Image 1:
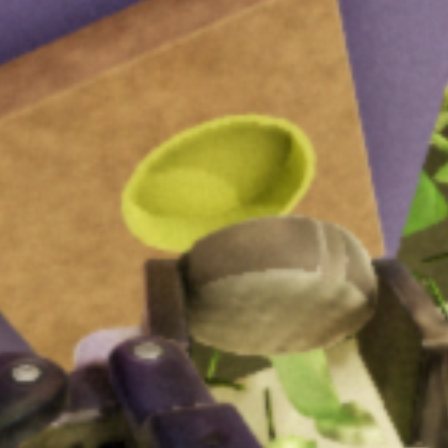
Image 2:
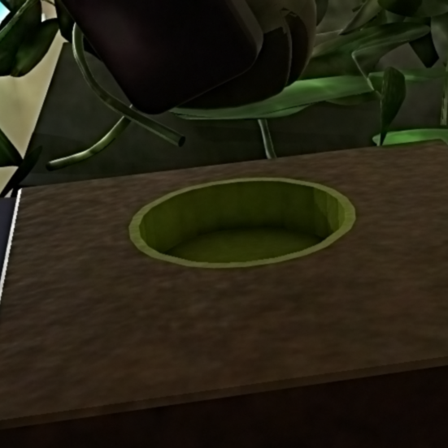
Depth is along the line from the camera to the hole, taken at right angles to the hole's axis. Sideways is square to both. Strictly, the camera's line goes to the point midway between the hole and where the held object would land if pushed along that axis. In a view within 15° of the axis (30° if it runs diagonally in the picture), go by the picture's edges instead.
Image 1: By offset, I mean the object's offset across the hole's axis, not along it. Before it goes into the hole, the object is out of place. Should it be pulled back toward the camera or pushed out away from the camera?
Pushed out
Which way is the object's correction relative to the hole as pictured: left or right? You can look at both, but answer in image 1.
Left
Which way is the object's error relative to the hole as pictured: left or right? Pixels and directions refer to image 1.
Right
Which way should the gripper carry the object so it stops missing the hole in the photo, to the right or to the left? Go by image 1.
It should carry it to the left.
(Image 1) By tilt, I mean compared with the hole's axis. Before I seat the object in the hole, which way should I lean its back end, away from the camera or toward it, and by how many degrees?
Toward the camera, by 3 degrees.
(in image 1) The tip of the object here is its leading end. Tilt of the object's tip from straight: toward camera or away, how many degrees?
Toward, 3°
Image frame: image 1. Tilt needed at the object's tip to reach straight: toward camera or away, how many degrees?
Away, 3°
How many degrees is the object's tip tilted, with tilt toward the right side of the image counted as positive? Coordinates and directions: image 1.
14°
